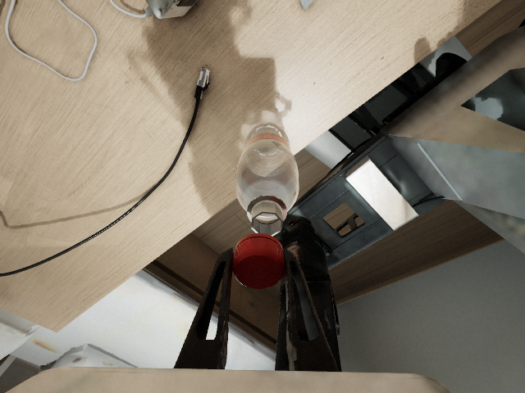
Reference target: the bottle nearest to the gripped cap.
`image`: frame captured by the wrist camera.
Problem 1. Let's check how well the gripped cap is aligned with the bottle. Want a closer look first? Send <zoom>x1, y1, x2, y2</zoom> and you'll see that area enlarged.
<zoom>200, 180, 320, 300</zoom>
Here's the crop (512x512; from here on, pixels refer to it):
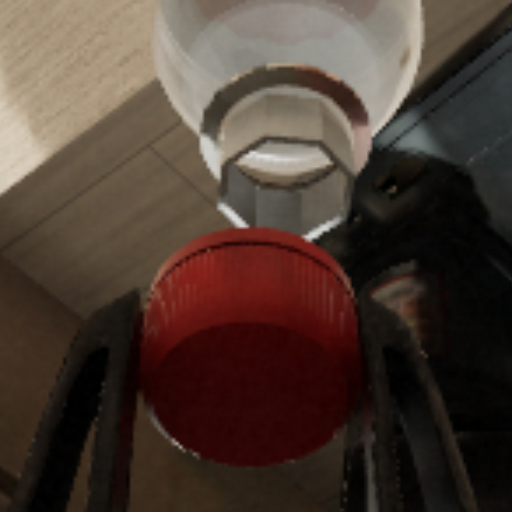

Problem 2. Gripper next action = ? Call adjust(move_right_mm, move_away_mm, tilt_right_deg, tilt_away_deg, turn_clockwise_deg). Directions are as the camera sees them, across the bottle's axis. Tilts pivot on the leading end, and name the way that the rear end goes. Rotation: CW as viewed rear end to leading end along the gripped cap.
adjust(4.9, 3.9, -1, 4, 0)
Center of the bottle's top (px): x=285, y=191
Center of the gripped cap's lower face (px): x=251, y=311
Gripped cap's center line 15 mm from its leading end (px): x=249, y=386
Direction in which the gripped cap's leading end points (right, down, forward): [0.01, -0.45, 0.89]
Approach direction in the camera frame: [0.02, -0.52, 0.85]
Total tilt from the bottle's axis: 5°
